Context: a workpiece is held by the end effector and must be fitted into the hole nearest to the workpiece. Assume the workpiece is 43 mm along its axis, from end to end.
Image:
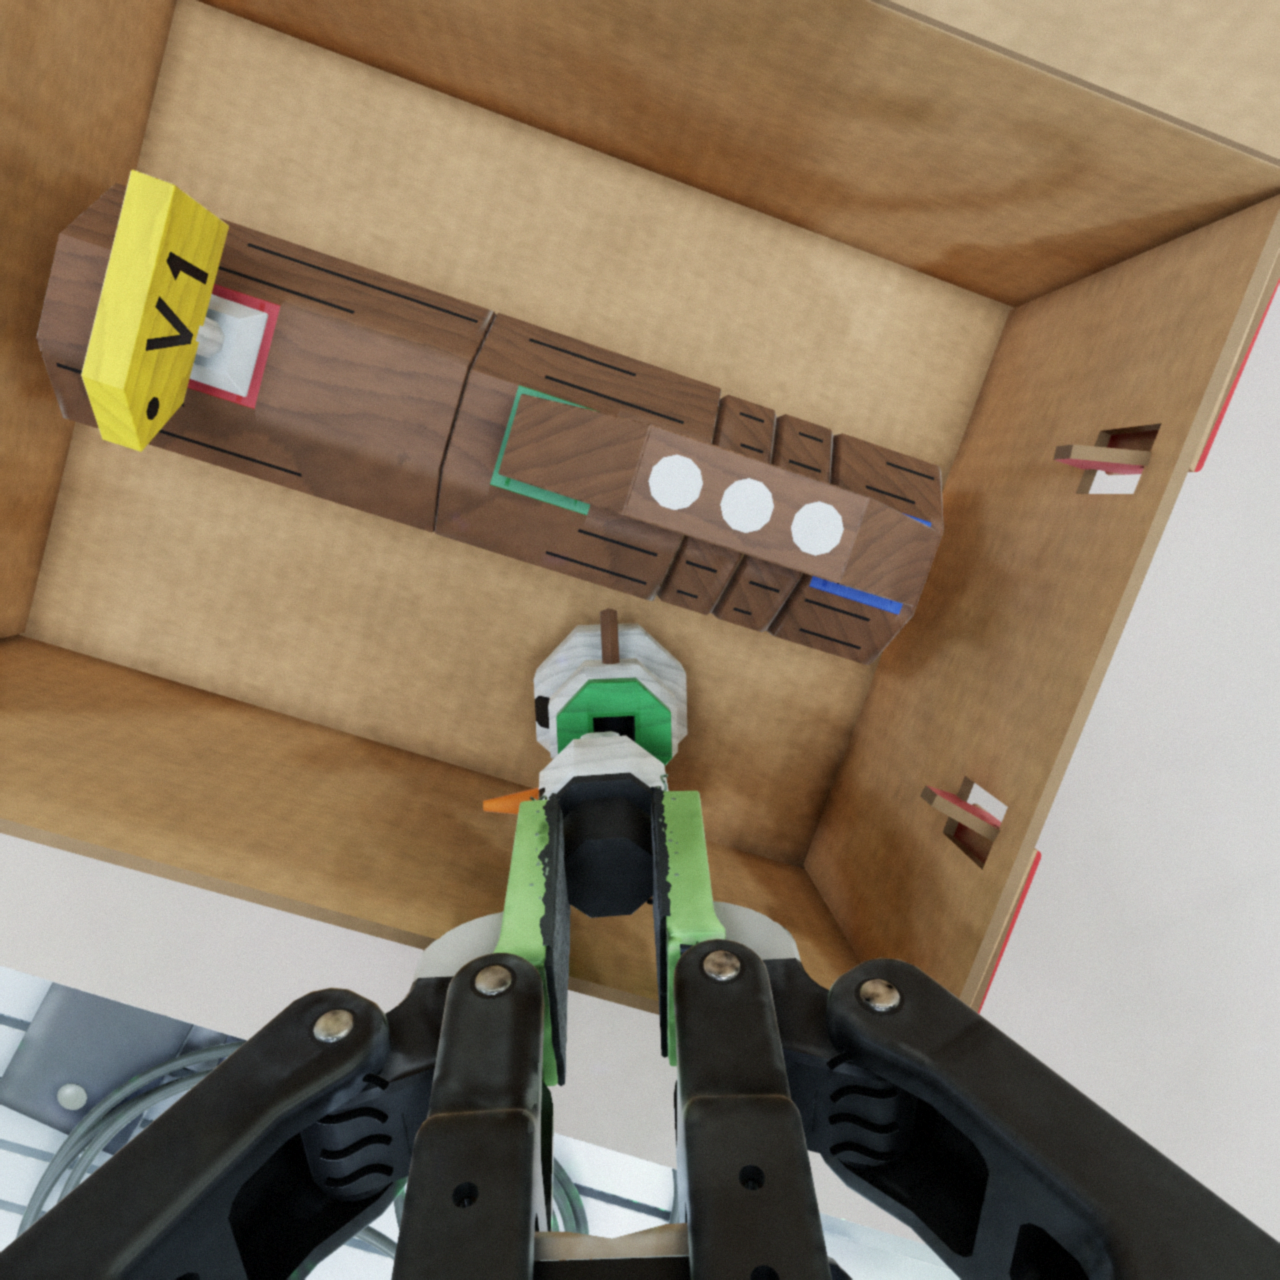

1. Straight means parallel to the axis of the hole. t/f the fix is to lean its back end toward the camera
true
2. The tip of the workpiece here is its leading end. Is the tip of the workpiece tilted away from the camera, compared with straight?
No
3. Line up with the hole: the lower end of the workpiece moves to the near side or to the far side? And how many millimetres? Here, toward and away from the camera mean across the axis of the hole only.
far side, 1 mm
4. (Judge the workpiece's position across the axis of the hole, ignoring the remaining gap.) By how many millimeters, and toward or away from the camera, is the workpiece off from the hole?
1 mm toward the camera.
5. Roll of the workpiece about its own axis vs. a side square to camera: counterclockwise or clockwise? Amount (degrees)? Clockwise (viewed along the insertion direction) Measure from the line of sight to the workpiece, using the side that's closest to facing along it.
0 degrees
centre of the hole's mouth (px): [614, 738]
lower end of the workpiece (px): [600, 742]
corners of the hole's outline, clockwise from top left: [590, 716], [637, 714], [639, 760], [591, 762]
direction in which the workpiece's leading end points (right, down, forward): [-0.07, -0.44, 0.90]
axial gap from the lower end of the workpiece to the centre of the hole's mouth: 5 mm
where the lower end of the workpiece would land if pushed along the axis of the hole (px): [600, 736]
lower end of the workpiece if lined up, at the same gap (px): [615, 744]
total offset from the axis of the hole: 3 mm
